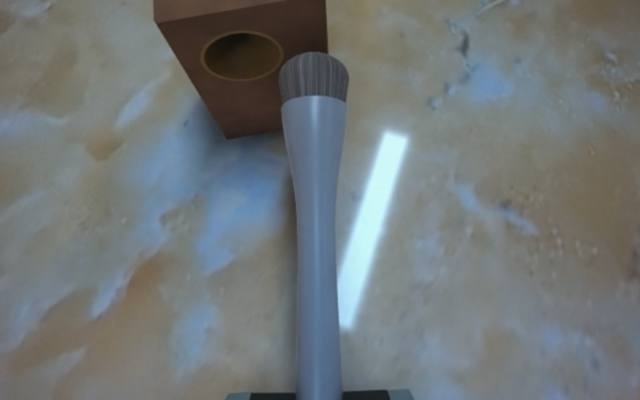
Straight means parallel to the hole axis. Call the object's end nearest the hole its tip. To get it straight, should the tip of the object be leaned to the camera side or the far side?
Lean it 11° to the far side.

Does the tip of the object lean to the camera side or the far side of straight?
It leans to the camera side, by 11°.

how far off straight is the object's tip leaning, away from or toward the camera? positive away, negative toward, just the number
-11°

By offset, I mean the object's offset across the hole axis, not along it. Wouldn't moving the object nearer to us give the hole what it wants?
No

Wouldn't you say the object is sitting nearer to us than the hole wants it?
Yes

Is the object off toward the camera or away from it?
toward

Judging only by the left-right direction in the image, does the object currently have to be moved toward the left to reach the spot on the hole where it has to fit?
Yes

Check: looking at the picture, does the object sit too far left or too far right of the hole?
Too far right

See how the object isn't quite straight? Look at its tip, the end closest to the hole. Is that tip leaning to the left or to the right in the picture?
Right
